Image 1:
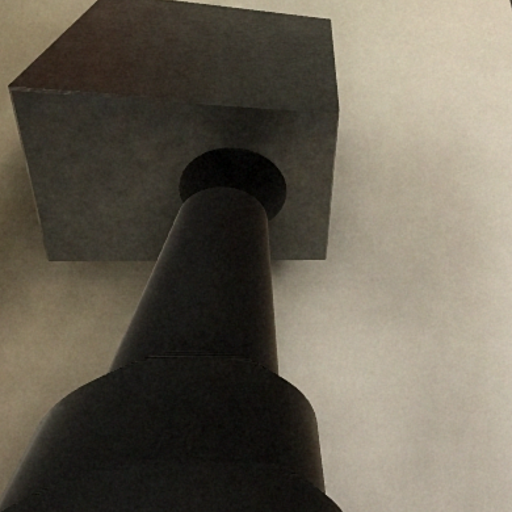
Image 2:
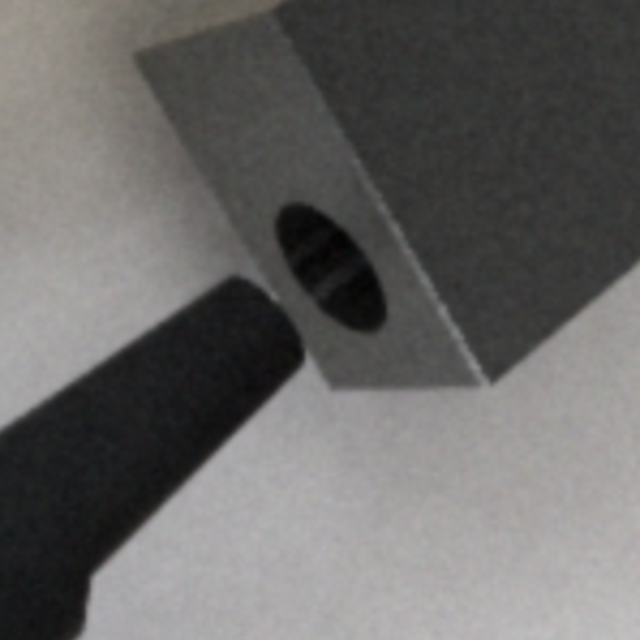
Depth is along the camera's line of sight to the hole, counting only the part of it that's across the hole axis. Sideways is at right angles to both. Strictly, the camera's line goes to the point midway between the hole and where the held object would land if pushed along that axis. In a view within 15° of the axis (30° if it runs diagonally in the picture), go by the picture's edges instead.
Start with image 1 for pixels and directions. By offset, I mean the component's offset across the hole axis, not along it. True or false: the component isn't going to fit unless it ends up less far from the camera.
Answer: False

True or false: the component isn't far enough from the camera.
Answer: True

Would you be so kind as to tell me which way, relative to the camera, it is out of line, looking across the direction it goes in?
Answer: Toward the camera
